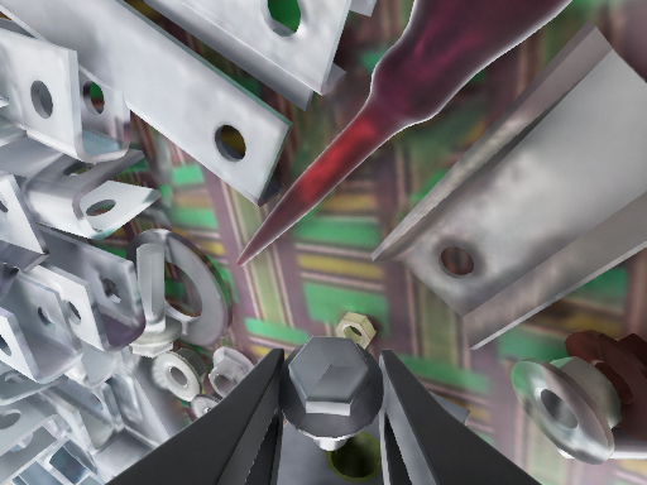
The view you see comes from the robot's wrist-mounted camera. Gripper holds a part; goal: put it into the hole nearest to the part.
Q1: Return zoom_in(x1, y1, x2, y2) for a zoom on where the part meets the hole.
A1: zoom_in(210, 235, 460, 485)
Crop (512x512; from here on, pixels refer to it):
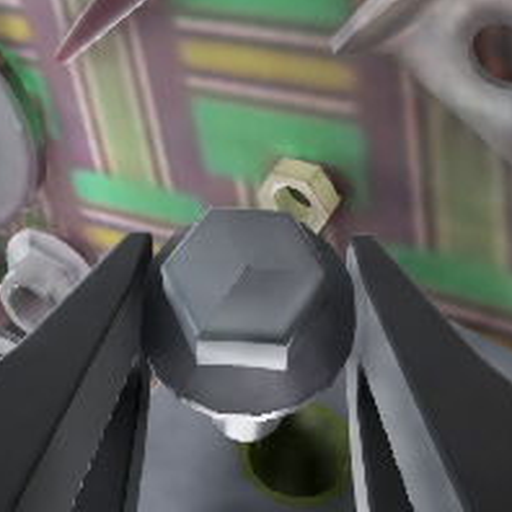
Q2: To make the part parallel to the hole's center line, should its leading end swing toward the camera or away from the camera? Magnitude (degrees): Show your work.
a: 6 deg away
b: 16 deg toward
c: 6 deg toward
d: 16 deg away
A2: If it were straight, the part would be seen about 38° from end-on
It's seen about 22° from end-on
Its back end leans 38 - 22 = 16° toward the camera, so its leading end points away from the camera
Answer: b
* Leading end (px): [247, 404]
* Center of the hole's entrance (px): [297, 450]
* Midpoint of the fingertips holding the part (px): [249, 273]
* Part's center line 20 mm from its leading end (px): [246, 336]
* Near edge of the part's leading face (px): [245, 445]
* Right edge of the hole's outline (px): [347, 453]
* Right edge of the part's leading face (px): [286, 407]
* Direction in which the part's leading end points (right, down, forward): [0.01, 0.71, 0.71]
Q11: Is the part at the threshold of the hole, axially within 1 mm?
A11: No
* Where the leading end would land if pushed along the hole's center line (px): [246, 449]
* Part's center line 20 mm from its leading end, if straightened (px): [248, 297]
